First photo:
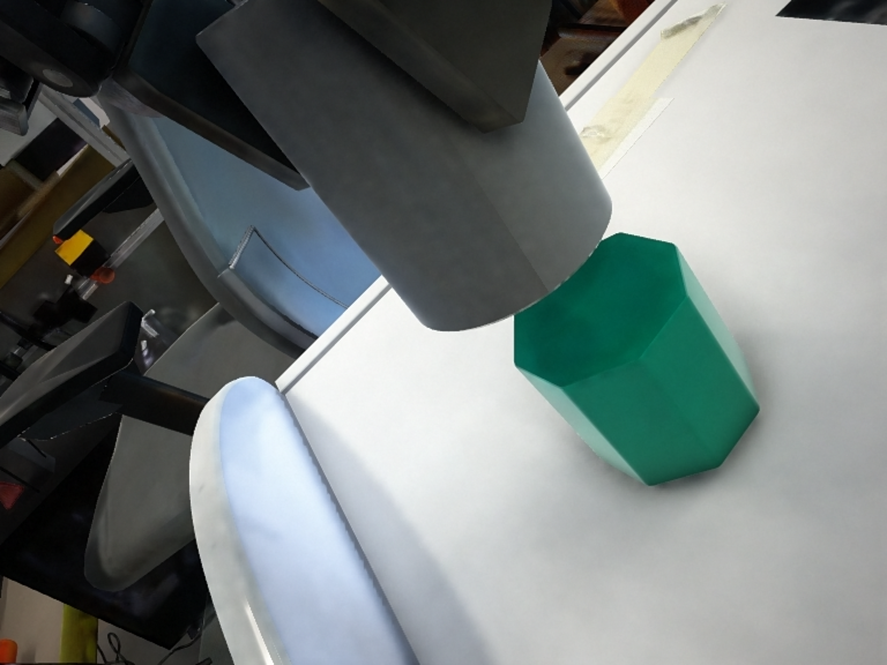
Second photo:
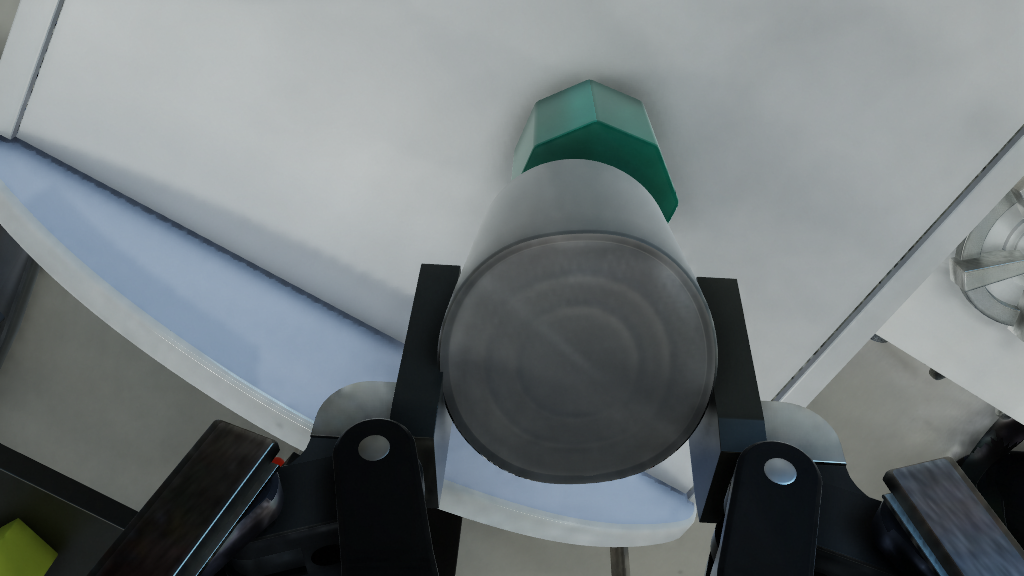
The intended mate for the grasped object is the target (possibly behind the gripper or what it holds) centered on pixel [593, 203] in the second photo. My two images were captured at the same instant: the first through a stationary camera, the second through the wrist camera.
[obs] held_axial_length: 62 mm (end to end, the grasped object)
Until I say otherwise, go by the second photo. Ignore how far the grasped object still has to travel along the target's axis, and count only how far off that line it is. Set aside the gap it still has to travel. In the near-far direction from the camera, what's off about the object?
It's too far from the camera.
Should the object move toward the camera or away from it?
toward
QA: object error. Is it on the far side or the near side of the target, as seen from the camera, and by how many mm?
Far side, 3.3 mm
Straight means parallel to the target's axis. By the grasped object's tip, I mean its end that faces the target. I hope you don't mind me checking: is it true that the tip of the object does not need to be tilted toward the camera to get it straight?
No
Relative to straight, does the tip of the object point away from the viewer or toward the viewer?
away
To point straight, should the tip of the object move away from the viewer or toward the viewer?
toward
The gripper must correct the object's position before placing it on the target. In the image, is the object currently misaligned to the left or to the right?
To the left
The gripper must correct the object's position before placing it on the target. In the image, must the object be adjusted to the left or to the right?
To the right
